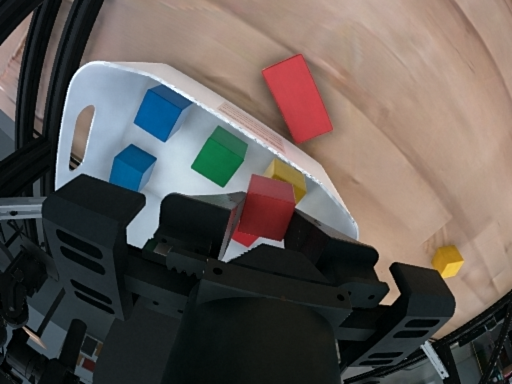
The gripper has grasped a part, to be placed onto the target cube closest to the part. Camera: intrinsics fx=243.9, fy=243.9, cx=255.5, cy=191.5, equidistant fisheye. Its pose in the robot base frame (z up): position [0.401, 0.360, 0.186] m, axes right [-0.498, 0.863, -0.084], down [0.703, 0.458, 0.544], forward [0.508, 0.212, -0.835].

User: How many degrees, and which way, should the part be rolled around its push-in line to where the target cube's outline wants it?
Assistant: 16.4° clockwise.
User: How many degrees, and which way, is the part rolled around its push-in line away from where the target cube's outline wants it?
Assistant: 16.4° counterclockwise.
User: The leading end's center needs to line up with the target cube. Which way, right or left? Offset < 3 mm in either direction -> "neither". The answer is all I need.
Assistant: right
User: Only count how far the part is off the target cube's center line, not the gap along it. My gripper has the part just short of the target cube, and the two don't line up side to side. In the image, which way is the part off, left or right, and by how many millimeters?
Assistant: Left, 10.0 mm
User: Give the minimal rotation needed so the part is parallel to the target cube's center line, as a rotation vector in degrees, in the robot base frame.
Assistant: [-3, 7, 0]
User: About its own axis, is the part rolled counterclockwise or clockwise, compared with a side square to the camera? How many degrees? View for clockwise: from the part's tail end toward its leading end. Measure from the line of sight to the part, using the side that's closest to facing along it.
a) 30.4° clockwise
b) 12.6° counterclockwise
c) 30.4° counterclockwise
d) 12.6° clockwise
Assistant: d
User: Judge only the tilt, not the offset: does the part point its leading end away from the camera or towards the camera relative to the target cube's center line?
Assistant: away
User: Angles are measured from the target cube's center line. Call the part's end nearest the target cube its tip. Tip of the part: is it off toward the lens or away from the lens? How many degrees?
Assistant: Away from the lens, 7.1°
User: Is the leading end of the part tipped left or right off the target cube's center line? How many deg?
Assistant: 1.2° left
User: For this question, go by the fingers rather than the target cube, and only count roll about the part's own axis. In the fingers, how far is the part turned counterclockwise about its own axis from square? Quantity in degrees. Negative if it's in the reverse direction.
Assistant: 1.9
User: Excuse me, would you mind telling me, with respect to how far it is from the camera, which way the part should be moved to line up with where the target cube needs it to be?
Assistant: Farther from the camera
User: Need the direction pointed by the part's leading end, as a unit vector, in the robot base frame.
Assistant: [0.12, 0.04, -0.99]
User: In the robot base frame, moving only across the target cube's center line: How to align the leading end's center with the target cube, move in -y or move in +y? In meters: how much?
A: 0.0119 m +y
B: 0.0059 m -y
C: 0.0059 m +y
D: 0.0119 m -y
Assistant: A
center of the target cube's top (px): (280, 197)
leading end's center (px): (266, 196)
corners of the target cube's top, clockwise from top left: (274, 173), (307, 192), (285, 218), (253, 202)
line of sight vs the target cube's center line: 34.3°
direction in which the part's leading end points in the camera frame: [0.06, -0.44, 0.90]
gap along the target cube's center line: 0.0090 m
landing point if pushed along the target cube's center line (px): (267, 189)
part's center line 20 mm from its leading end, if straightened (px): (265, 213)
